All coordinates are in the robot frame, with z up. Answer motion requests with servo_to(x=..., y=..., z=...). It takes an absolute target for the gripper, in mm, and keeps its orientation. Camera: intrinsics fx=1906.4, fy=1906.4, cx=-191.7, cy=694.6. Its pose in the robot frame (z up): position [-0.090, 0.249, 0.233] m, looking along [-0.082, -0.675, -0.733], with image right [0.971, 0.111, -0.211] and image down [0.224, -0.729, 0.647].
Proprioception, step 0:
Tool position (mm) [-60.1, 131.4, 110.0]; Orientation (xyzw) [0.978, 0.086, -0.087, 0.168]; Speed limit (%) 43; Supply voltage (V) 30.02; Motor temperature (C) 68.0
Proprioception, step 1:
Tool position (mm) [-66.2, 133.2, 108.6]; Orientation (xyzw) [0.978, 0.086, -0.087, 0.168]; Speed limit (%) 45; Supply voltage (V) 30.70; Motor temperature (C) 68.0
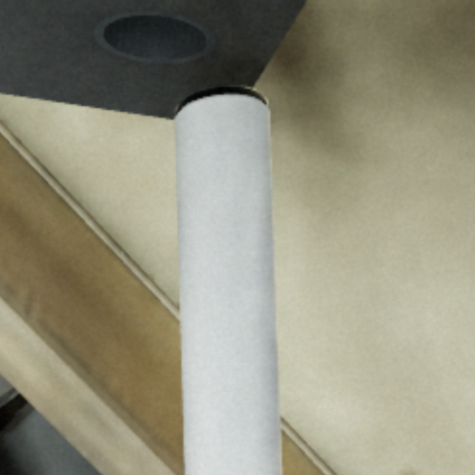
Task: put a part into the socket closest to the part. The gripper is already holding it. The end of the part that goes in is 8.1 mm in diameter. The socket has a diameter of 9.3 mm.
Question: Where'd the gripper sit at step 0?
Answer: [-60.1, 131.4, 110.0]
